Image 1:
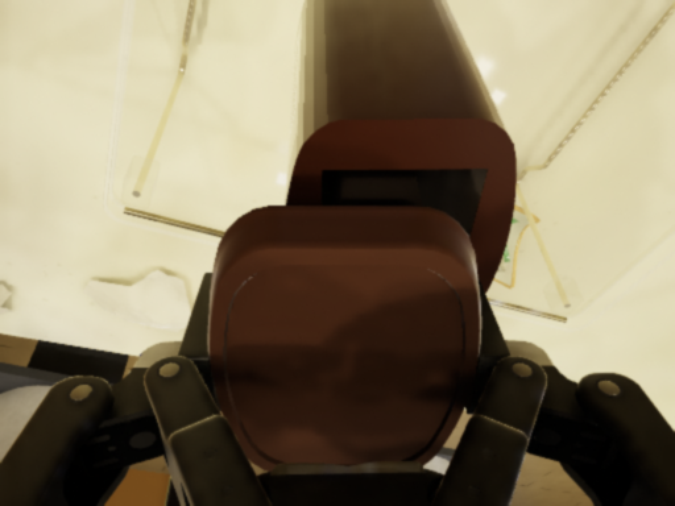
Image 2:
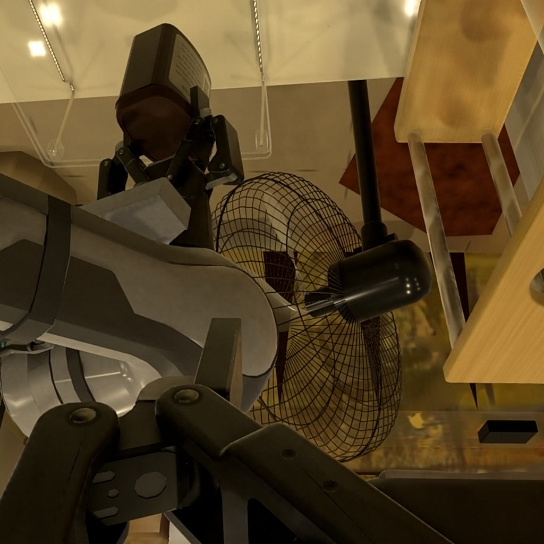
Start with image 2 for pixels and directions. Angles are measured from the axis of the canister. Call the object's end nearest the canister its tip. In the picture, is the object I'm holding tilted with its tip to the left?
Yes
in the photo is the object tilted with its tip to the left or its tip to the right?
left
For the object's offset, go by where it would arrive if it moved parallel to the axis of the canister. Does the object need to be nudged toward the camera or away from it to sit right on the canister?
Away from it
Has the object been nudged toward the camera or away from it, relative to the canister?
Toward it
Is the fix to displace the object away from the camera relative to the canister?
Yes
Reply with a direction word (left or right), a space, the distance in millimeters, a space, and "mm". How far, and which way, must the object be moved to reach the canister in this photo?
left 3.9 mm
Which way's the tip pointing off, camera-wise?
Toward the camera.
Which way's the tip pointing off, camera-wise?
Toward the camera.
